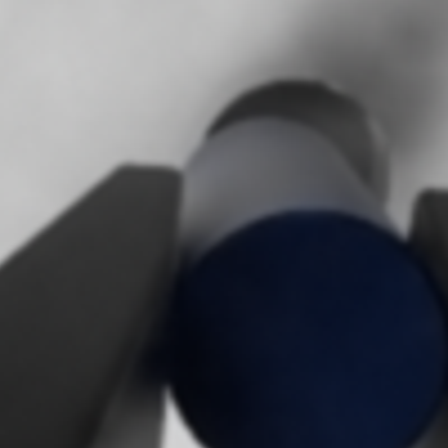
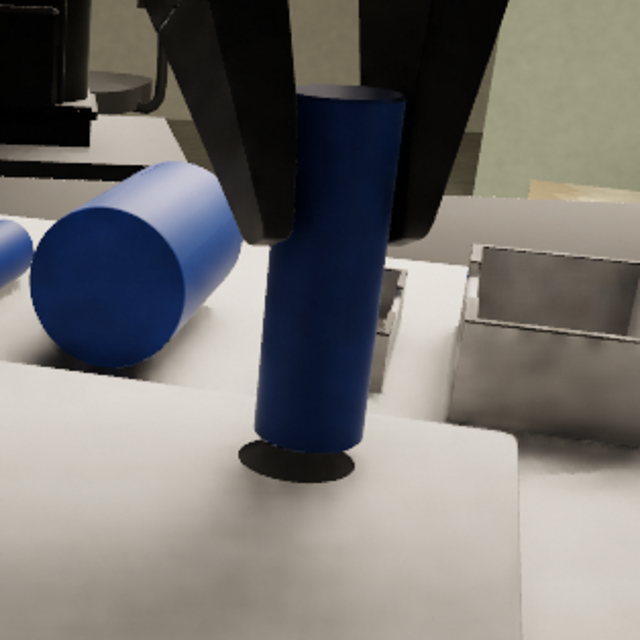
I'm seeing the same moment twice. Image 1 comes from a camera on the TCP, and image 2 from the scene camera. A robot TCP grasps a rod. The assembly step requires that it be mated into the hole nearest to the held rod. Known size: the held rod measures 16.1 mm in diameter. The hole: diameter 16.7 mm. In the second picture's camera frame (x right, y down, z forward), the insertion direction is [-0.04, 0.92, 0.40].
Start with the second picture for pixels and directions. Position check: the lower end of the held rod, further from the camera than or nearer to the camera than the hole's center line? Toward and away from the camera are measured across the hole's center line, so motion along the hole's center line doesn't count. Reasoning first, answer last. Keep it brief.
Leading end at (307, 434), hole at (295, 458)
Gap along the axis ≈ 2.7 mm
Pushed straight in, it lands at (305, 451)
Its miss has a component of 8.7 px further from the camera
Scale that way ≈ 2.56 px/mm
Offset = 8.7 / 2.56 = 3.4 mm
Answer: further
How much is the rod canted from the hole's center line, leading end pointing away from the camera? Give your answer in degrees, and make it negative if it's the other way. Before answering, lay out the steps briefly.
If it were straight, the rod would be seen about 69° from end-on
It's seen about 68° from end-on
Its tail end leans 69 - 68 = 1° nearer to the camera, so its leading end points further from the camera
Answer: 1
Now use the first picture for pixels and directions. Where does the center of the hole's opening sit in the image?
(294, 176)
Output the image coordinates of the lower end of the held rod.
(266, 210)
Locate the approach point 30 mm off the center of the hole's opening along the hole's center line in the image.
(318, 239)
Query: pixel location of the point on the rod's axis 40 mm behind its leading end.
(299, 317)
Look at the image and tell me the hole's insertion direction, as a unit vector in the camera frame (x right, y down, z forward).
[-0.05, -0.22, 0.97]
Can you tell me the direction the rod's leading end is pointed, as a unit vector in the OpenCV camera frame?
[-0.06, -0.22, 0.97]
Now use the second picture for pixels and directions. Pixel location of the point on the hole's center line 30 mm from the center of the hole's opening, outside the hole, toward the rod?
(319, 258)
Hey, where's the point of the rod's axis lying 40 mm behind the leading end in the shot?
(336, 161)
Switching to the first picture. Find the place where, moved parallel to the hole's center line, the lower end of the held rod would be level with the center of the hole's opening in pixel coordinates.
(265, 205)
